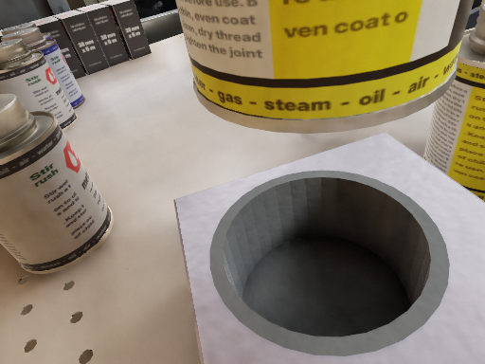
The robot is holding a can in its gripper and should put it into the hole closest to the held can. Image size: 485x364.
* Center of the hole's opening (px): [318, 238]
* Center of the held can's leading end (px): [313, 67]
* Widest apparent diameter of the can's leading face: 261 px
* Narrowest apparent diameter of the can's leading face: 104 px
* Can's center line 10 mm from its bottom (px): [314, 28]
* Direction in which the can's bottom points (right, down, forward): [0.13, 0.75, 0.64]
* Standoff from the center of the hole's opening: 60.1 mm
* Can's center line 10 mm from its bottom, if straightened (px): [312, 28]
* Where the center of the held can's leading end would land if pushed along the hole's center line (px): [319, 221]

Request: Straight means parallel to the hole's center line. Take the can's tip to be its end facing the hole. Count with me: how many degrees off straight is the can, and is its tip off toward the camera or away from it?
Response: 2 degrees, away from the camera.

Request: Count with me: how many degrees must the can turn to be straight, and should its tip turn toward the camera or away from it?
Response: 2 degrees, toward the camera.

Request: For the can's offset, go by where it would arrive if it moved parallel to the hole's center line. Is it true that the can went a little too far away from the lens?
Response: Yes

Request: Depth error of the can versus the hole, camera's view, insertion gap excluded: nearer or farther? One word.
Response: farther

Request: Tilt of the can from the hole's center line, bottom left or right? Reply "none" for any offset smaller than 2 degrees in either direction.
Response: Left

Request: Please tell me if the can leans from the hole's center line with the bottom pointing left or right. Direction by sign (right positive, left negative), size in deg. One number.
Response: -3
